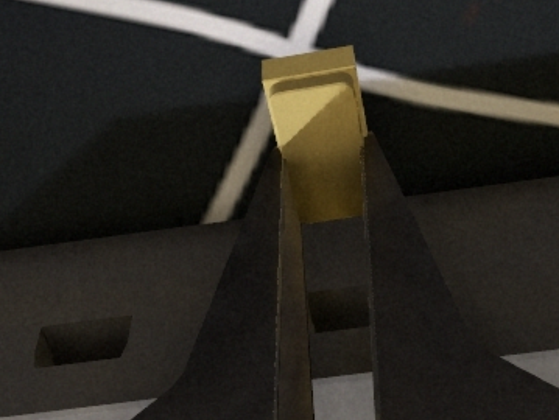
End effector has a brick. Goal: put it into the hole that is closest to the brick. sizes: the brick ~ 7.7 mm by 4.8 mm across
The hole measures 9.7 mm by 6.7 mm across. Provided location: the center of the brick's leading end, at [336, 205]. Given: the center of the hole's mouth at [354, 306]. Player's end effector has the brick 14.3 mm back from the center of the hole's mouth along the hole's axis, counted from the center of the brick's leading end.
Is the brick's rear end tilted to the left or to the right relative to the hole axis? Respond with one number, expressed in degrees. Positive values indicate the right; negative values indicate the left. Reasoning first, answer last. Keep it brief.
Leading end at [336, 205]
10 mm back along its center line: [318, 120]
If it were straight, that would be at [320, 109]
The difference has a component of 3.2 px to the left
At about 11.63 px/mm, that's 3.2 / 11.63 = 0.3 mm
Its rear end leans asin(0.3 / 10) = 2° that way, so its leading end points to the right
Answer: -2

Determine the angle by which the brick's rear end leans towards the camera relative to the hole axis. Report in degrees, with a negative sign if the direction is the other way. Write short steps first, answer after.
Leading end at [336, 205]
10 mm back along its center line: [318, 120]
If it were straight, that would be at [320, 109]
The difference has a component of 8.6 px nearer to the camera
At about 5.54 px/mm, that's 8.6 / 5.54 = 1.6 mm
Its rear end leans asin(1.6 / 10) = 9° that way, so its leading end points further from the camera
Answer: 9

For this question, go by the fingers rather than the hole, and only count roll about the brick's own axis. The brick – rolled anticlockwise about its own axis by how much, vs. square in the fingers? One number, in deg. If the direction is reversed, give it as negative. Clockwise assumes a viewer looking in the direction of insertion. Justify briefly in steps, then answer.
Across its leading end, its midline runs from [294, 211] to [378, 198]
Square in the fingers, that would run from [294, 211] to [378, 199]
So it's rolled about 2° anticlockwise
Answer: 2

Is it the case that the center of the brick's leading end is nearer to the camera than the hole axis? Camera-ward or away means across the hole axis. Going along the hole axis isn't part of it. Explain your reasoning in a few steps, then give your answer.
Leading end at [336, 205], hole at [354, 306]
Gap along the axis ≈ 14.3 mm
Pushed straight in, it lands at [356, 327]
Its miss has a component of 20.5 px nearer to the camera
Scale that way ≈ 6.33 px/mm
Offset = 20.5 / 6.33 = 3.2 mm
Answer: Yes

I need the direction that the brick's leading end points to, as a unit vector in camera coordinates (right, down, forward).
[0.18, 0.74, 0.65]
